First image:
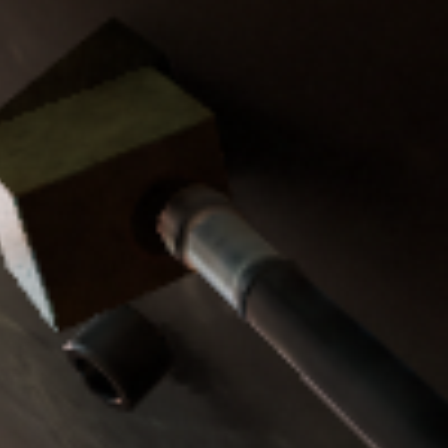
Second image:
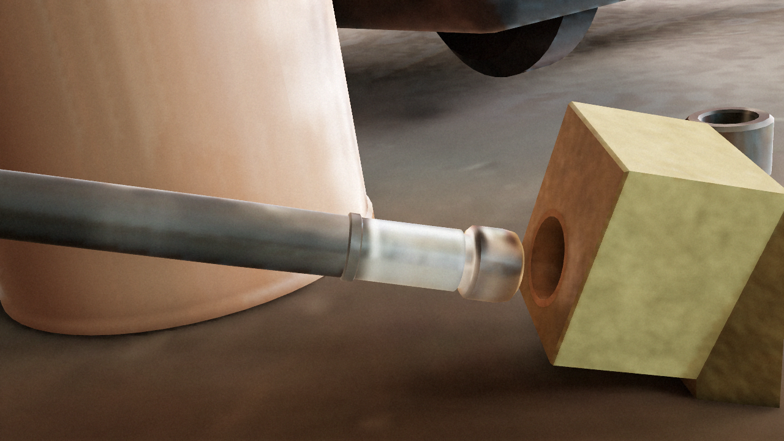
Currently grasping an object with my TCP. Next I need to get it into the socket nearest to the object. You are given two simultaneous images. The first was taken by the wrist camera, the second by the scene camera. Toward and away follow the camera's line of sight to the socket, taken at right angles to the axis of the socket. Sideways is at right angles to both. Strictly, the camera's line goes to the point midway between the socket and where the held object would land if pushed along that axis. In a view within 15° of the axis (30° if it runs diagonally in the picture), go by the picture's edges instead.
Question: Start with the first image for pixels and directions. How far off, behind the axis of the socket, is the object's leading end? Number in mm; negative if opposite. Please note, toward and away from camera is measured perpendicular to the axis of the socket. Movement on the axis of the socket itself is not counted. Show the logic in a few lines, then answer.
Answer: The first image: leading end at [190, 217], socket at [170, 217]
The second image: leading end at [514, 267], socket at [546, 257]
Let g be the gap along the axis, d the offset away from the first image's camera, and s the offset downward in the first image
s ≈ -2.4 mm
In the first image it looks 2.5 mm out along the axis: 0.58 g + 0.82 d + 0.01 s = 2.5
In the second image it looks 5.6 mm out along the axis: 0.93 g + 0.38 d - 0.02 s = 5.6
Solving: g = 6.6 mm, d = -1.6 mm
=> -1.6

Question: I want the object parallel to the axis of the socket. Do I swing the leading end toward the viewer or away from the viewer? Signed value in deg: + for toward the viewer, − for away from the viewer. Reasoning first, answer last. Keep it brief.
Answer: If it were straight, the object would be seen about 36° from end-on
It's seen about 36° from end-on
Its back end leans 36 - 36 = 0°
=> 0

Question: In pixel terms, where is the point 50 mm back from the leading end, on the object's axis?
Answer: [338, 356]

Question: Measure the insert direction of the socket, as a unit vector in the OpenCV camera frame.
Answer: [-0.45, -0.46, 0.76]

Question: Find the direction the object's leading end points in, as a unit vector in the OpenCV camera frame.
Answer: [-0.45, -0.46, 0.77]

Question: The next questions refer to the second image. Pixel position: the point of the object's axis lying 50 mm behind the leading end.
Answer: [238, 233]

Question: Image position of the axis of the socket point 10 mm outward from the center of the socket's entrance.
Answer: [496, 251]

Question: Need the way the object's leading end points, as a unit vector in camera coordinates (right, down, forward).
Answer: [0.98, 0.13, 0.18]

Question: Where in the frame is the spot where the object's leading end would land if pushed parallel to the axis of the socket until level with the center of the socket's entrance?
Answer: [548, 271]

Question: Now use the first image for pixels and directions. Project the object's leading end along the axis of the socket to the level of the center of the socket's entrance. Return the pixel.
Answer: [174, 202]

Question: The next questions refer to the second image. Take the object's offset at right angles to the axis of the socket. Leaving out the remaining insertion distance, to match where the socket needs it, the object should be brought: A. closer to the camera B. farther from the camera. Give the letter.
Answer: B

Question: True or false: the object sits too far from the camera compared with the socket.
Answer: False
